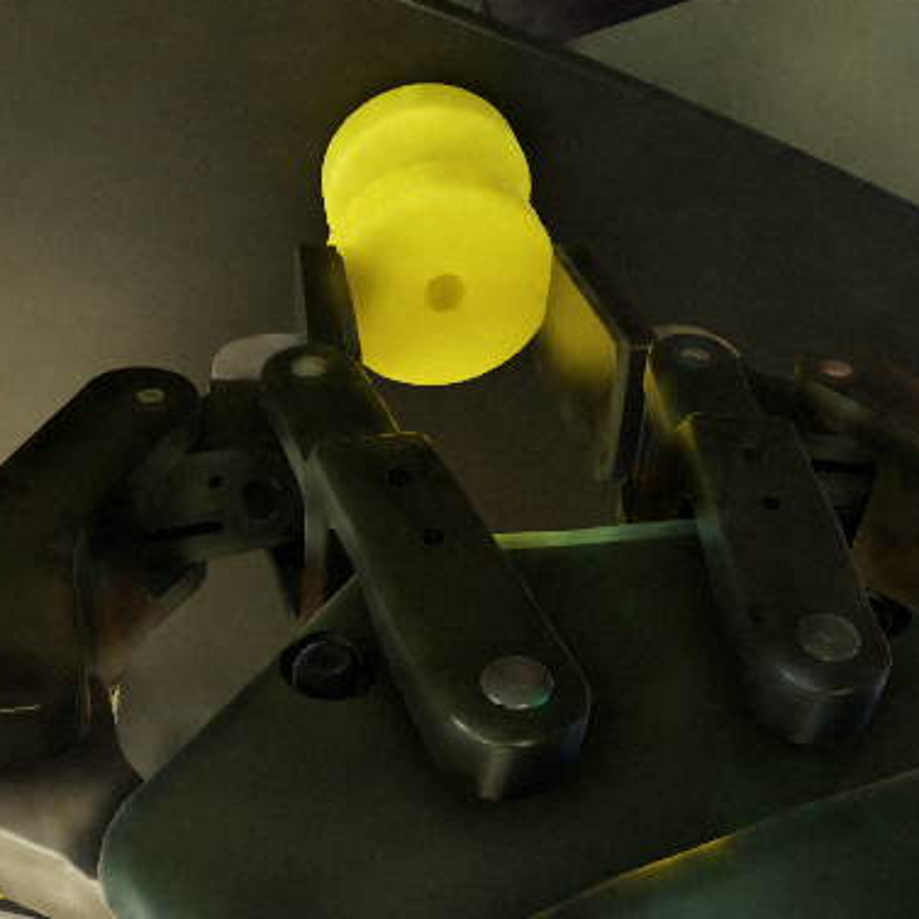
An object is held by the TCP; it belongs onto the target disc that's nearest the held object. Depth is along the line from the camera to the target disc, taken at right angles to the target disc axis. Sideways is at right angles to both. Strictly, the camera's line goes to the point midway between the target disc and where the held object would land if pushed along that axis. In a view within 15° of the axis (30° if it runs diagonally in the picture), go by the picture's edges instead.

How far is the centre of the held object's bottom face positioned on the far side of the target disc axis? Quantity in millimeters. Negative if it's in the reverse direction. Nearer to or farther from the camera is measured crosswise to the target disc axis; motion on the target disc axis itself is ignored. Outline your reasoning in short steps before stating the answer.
Leading end at (433, 258), target disc at (431, 202)
Gap along the axis ≈ 13.7 mm
Pushed straight on, it lands at (419, 214)
Its miss has a component of 7.3 px further from the camera
Scale that way ≈ 4.84 px/mm
Offset = 7.3 / 4.84 = 1.5 mm
=> 1.5
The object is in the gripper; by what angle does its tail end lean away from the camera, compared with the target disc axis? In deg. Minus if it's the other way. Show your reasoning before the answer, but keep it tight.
Leading end at (433, 258)
10 mm back along its center line: (444, 290)
If it were straight, that would be at (444, 294)
The difference has a component of 3.8 px nearer to the camera
At about 5.1 px/mm, that's 3.8 / 5.1 = 0.7 mm
Its tail end leans asin(0.7 / 10) = 4° that way, so its leading end points further from the camera
=> -4
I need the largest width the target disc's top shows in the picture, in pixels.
207
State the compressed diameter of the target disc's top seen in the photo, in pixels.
174
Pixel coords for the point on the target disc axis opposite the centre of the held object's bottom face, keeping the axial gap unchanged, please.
(445, 246)
